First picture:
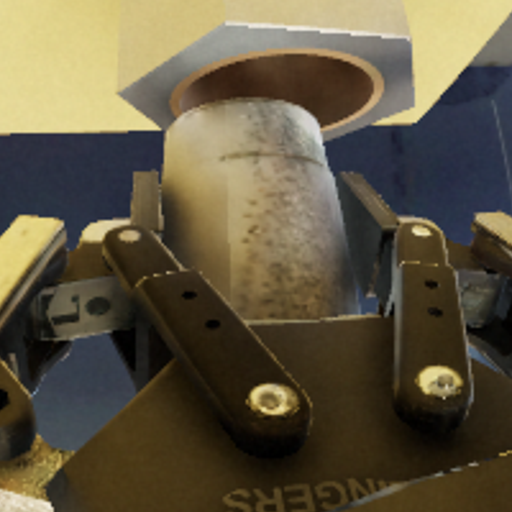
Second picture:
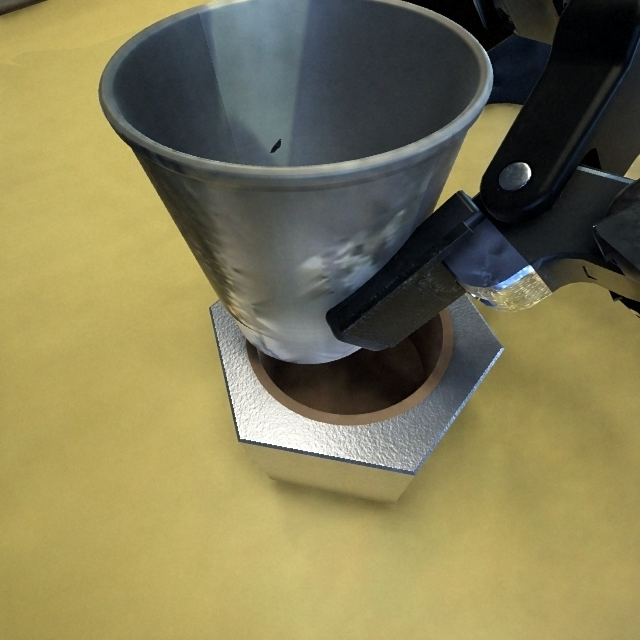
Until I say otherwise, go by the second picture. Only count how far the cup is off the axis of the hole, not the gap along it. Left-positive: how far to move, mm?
-11.6 mm
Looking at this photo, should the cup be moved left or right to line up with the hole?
It should be moved right.
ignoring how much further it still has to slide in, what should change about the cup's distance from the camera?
make it closer
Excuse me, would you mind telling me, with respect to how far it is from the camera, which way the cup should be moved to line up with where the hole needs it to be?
Nearer the camera
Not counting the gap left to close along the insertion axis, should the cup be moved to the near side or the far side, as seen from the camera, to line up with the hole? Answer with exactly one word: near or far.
near
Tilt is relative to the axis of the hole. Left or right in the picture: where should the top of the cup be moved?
Left
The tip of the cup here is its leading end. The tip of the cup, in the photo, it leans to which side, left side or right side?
left
